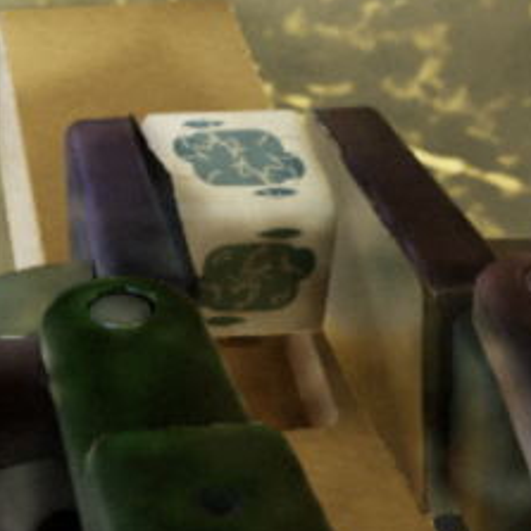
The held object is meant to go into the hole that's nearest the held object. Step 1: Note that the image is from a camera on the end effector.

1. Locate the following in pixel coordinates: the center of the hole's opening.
(216, 355)
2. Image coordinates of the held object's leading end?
(224, 283)
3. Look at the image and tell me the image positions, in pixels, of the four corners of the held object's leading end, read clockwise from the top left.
(130, 232), (283, 226), (326, 337), (160, 345)
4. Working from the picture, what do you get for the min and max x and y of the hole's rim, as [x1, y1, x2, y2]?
[100, 278, 343, 440]
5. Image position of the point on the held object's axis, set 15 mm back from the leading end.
(240, 163)
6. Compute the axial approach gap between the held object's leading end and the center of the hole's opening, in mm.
7.8 mm
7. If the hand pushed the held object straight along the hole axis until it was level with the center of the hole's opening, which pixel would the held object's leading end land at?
(219, 340)
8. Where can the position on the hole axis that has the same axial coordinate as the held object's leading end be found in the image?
(221, 297)
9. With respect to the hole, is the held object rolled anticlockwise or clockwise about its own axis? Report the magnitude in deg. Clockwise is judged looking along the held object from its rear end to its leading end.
anticlockwise, 1°
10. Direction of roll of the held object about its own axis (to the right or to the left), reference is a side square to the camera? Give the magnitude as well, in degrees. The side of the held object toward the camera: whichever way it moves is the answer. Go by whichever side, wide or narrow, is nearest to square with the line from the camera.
right, 18°
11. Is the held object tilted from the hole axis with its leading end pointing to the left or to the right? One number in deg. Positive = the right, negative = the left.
-2
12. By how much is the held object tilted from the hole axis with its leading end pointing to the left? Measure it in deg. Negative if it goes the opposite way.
+2
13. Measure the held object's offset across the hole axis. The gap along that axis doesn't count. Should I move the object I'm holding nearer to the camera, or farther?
I should move it nearer.
